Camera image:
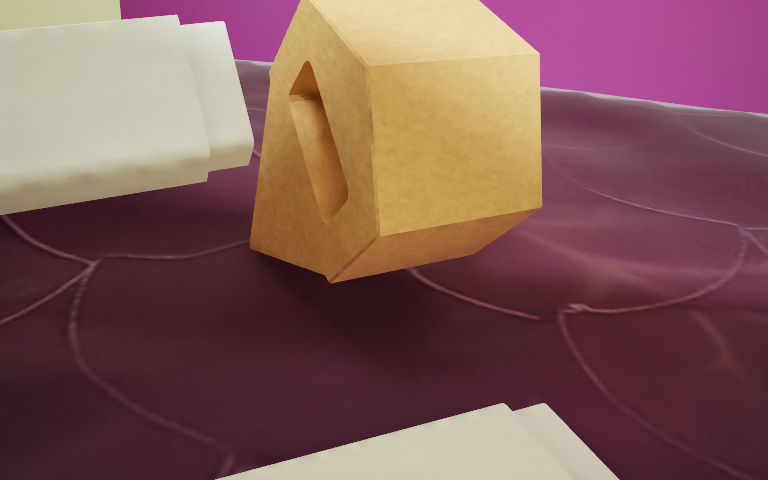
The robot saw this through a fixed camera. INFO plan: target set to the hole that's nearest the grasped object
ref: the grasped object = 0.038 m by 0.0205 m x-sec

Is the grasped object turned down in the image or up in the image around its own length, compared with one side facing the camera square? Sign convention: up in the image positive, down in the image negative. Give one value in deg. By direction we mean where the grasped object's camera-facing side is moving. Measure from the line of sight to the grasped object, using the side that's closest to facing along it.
+26
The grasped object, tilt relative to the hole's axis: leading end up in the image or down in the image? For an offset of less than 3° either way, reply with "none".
none
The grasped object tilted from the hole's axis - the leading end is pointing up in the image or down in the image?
up
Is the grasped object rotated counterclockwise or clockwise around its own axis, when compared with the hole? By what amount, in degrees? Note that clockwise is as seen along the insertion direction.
1° clockwise
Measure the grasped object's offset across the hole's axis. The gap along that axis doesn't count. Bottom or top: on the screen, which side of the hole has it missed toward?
top
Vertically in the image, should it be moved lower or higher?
Lower
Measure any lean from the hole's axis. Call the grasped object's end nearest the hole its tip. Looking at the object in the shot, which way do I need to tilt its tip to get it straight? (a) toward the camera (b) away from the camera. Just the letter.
b
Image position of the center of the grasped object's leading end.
(235, 94)
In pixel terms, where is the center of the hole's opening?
(316, 143)
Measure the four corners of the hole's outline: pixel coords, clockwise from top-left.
(308, 54), (350, 196), (324, 228), (286, 97)
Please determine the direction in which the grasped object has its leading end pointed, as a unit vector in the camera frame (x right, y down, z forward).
[0.93, -0.19, 0.32]
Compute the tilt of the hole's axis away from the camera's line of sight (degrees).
68
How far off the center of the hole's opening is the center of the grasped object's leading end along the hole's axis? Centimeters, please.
1.92 cm
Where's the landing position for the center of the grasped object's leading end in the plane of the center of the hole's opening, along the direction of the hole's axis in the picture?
(307, 88)
